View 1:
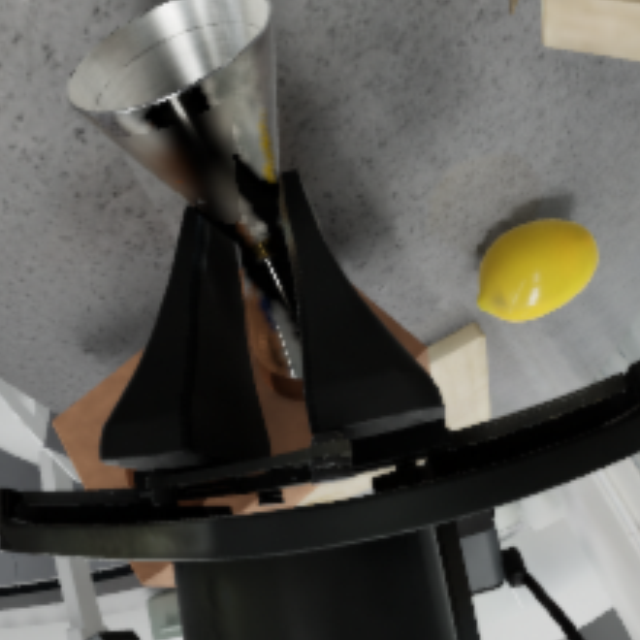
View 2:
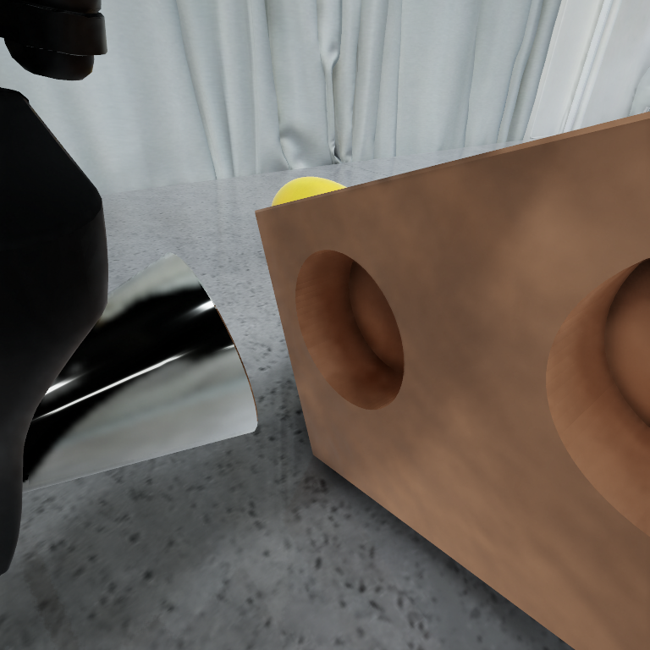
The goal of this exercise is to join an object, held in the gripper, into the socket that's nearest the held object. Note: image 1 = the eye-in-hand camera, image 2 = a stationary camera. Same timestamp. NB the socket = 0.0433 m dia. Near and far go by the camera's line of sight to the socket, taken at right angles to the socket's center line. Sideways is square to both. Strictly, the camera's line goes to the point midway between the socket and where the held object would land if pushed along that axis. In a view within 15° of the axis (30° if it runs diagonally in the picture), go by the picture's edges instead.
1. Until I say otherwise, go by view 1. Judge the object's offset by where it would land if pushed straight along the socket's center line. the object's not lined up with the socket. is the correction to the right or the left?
to the left

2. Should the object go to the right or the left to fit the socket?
It should go to the left.

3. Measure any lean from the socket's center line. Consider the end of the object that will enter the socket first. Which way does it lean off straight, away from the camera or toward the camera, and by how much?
Toward the camera, 4.9°

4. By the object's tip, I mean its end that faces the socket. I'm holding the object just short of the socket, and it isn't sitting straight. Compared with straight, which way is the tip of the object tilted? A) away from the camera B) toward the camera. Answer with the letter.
B

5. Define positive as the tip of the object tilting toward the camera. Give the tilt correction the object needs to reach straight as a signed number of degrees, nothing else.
-4.9

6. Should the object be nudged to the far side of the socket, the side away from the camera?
Yes

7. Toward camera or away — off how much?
7 mm toward the camera.

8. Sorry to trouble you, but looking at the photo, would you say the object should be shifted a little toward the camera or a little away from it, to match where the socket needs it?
away
